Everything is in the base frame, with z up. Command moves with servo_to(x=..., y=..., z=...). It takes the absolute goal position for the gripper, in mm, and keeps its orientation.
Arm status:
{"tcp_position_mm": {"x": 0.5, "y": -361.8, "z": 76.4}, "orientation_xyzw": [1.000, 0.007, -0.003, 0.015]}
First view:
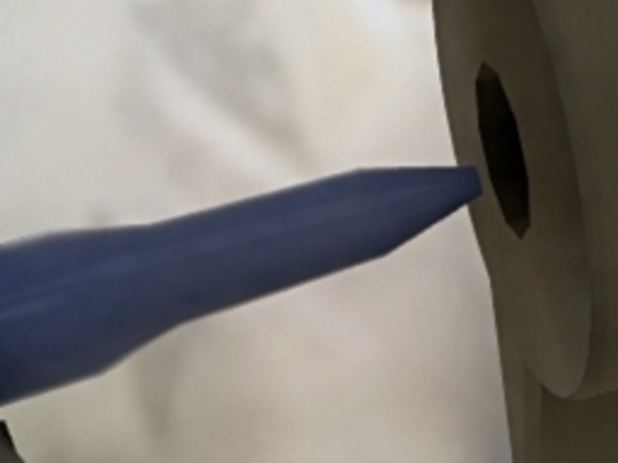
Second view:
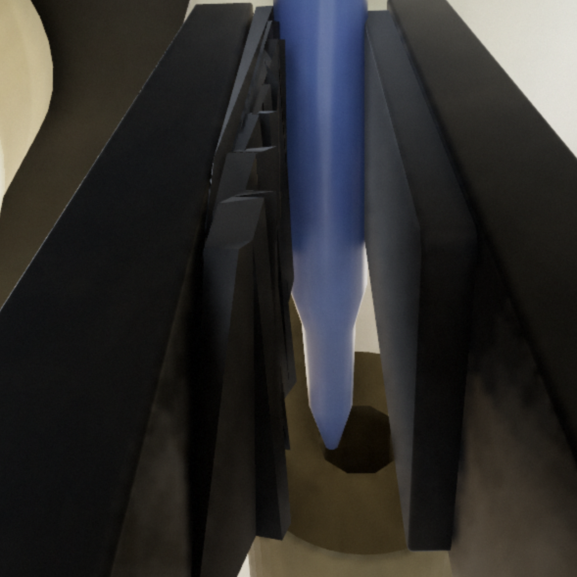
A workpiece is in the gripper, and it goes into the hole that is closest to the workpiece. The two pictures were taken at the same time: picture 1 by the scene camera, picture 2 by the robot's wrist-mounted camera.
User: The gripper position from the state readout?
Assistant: {"x": 0.5, "y": -361.8, "z": 76.4}
